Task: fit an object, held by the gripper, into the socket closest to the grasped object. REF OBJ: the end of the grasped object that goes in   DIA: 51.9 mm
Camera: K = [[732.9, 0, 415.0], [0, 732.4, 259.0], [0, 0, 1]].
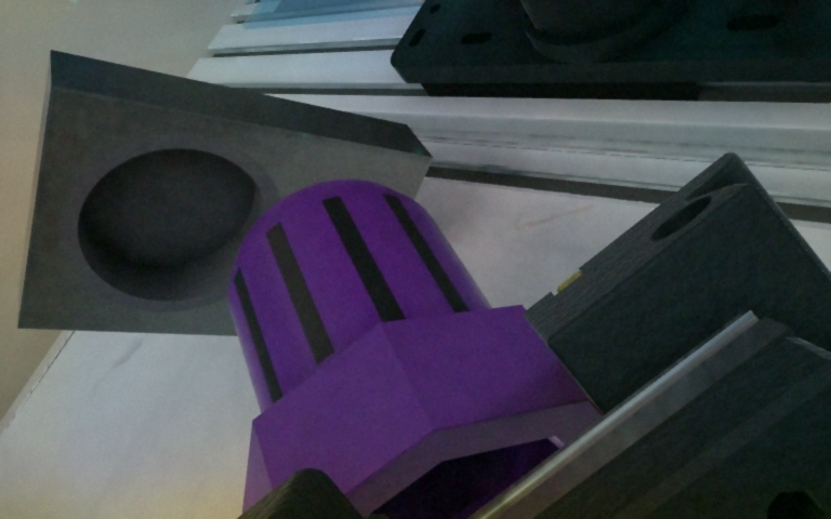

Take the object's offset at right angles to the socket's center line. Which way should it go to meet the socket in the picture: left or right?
Left

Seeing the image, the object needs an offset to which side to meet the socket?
The left

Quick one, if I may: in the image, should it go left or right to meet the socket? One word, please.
left

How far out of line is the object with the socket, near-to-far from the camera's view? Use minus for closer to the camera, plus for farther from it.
-13.4 mm

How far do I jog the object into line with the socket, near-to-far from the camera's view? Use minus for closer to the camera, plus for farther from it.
+13.4 mm

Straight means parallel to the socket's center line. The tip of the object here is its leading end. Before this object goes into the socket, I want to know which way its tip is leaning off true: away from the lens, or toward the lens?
Toward the lens

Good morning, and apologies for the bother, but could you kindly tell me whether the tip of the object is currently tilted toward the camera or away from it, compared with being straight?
Toward

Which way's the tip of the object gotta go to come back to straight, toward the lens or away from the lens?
Away
